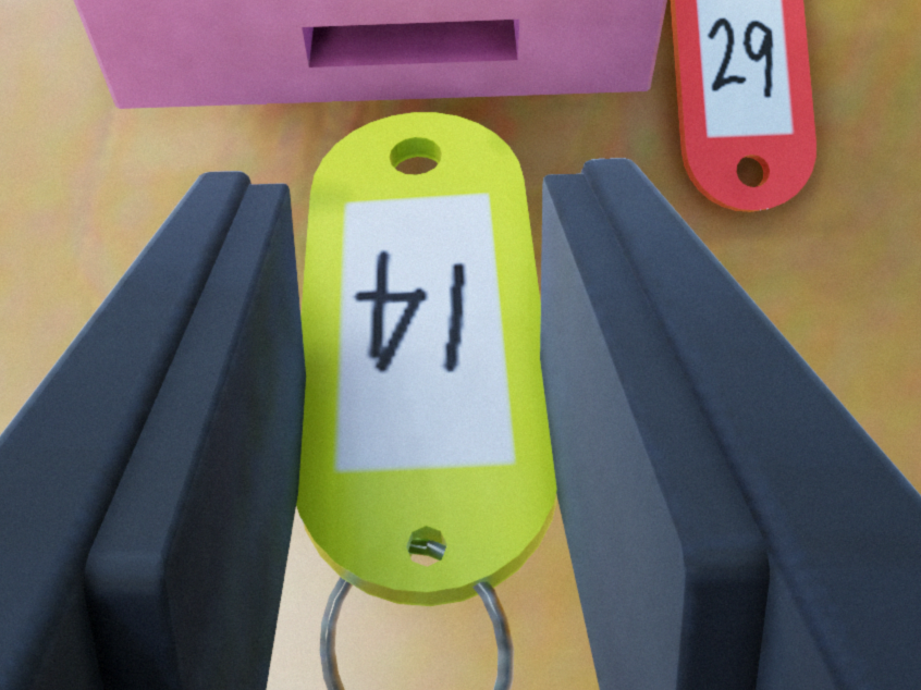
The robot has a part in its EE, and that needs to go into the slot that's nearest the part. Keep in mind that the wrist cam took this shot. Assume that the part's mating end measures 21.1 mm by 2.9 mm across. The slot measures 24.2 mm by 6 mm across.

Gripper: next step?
Shift the part 2 mm closer to the camera. Then push it straight in.
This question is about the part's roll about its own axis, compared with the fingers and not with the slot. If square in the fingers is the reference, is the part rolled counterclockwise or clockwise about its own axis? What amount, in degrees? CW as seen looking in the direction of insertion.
3° counterclockwise
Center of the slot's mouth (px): [411, 43]
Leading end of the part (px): [415, 122]
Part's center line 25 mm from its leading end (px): [420, 315]
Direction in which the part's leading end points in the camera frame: [-0.01, -0.73, 0.69]
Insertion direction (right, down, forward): [0.01, -0.75, 0.66]
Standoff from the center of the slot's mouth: 11 mm
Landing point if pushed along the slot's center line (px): [415, 56]
